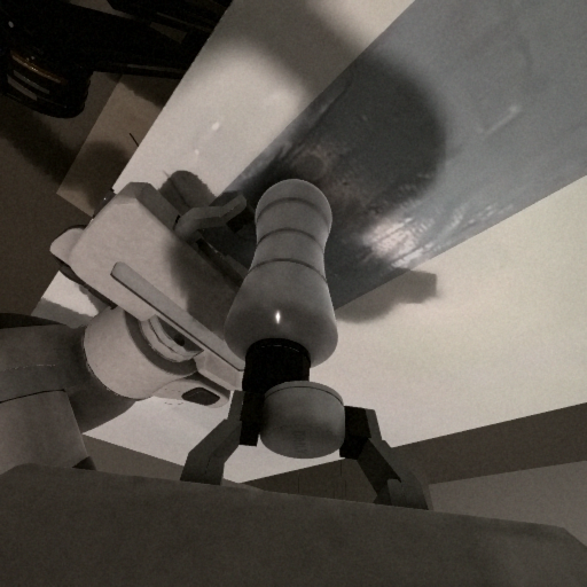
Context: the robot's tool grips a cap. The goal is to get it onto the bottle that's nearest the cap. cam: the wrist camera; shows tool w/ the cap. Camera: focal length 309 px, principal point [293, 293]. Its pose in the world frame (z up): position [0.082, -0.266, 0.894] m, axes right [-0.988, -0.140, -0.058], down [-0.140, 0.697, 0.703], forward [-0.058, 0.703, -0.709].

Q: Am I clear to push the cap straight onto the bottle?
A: No. Swing the cap's back end 5° further from the camera, pivoting on its leading end. Move the cap 14.2 mm to the left and 0.8 mm nearer to the camera. Then slide it straight on.
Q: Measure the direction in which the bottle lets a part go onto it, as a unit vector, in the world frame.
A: [0.00, 0.00, -1.00]
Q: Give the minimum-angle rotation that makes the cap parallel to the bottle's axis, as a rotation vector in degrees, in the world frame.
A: [-5, 0, 0]
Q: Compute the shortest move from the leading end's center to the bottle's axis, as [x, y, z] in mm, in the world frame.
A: [14.2, 0.6, 0.0]
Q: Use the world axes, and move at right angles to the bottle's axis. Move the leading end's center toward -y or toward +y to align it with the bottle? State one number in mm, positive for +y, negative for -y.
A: 0.6
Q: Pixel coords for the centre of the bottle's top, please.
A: [275, 389]
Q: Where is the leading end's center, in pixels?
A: [302, 404]
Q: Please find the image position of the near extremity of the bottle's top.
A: [275, 371]
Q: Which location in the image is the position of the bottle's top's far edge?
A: [275, 405]
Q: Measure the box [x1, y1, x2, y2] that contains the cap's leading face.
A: [261, 380, 343, 424]
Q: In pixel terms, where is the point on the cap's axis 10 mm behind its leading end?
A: [302, 423]
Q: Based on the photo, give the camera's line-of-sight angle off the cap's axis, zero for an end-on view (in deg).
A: 59°
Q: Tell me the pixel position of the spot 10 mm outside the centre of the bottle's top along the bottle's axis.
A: [273, 409]
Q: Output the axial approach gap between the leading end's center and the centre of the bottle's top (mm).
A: 6.0 mm
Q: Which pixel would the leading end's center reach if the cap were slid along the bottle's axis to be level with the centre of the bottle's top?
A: [302, 392]
